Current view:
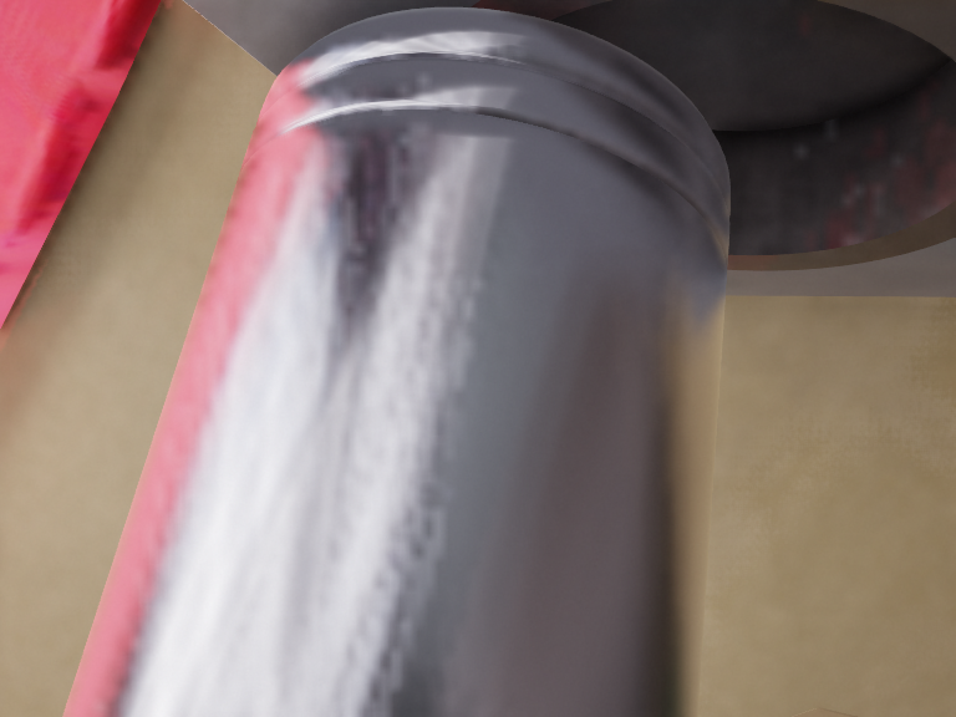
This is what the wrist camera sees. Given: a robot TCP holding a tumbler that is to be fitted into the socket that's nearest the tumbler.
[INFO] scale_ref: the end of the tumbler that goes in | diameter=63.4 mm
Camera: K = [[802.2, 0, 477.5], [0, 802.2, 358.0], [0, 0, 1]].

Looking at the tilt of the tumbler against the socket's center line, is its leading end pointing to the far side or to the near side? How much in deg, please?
Far side, 8°
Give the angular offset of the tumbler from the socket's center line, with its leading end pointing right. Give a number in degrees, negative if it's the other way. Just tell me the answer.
-2
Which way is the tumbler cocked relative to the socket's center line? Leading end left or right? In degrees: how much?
Left, 2°
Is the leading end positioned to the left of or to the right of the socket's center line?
Left
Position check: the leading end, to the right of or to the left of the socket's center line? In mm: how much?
Left, 28 mm
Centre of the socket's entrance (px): [707, 158]
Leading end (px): [494, 172]
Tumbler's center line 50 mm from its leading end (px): [425, 530]
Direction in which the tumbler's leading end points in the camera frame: [0.17, -0.92, 0.35]
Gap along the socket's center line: 7 mm
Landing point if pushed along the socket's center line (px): [505, 124]
